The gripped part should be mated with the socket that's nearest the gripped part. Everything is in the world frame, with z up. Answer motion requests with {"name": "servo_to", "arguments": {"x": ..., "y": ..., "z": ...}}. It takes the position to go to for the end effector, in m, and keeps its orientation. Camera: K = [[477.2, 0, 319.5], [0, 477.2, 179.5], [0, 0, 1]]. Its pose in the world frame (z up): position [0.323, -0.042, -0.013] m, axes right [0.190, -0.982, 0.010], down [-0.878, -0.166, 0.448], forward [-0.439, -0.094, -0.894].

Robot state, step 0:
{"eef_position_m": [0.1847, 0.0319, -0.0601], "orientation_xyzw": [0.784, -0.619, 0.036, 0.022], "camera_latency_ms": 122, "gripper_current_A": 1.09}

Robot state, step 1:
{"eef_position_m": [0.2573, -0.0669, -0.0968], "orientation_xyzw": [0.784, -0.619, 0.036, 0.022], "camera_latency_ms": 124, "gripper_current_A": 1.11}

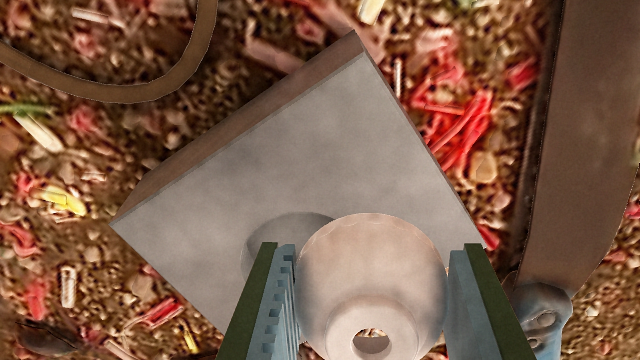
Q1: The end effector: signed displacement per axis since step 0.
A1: [0.0726, -0.0988, -0.0367]
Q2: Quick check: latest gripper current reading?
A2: 1.11 A
